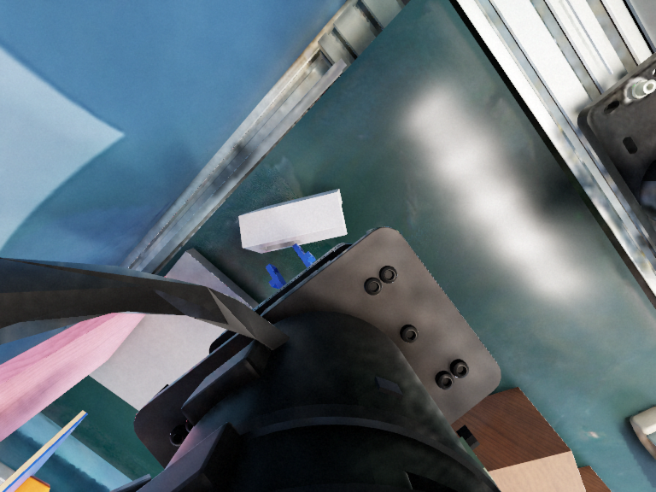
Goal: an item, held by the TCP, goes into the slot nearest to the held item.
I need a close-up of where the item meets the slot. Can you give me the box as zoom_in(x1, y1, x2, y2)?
zoom_in(240, 210, 340, 310)
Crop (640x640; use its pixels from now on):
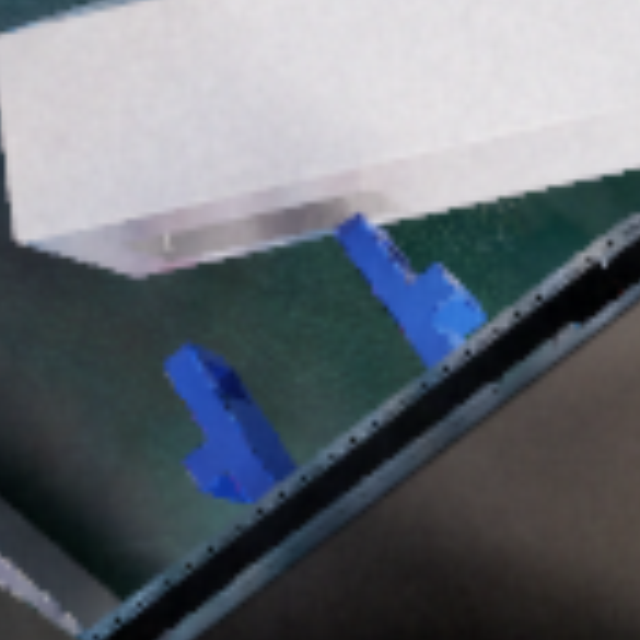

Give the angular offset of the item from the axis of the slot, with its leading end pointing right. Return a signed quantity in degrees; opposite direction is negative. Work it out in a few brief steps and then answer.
Leading end at (275, 294)
10 mm back along its center line: (317, 356)
If it were straight, that would be at (287, 373)
The difference has a component of 31.8 px right
At about 8.3 px/mm, that's 31.8 / 8.3 = 3.8 mm
Its rear end leans asin(3.8 / 10) = 22° that way, so its leading end points left
Answer: -22

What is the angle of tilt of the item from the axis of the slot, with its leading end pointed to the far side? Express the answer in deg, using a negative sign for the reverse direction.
17

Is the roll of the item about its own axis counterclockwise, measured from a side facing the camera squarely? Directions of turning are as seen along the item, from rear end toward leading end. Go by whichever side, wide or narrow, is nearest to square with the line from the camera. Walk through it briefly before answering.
Across its leading end, its midline runs from (180, 368) to (371, 219)
Square to the camera, that would run from (171, 362) to (376, 227)
So it's rolled about 11° counterclockwise
Answer: Yes
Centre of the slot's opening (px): (266, 227)
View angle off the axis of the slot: 77 degrees
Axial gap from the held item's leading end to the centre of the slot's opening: 8.5 mm
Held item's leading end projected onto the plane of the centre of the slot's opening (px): (265, 227)
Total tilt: 28 degrees
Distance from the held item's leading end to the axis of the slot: 0.2 mm
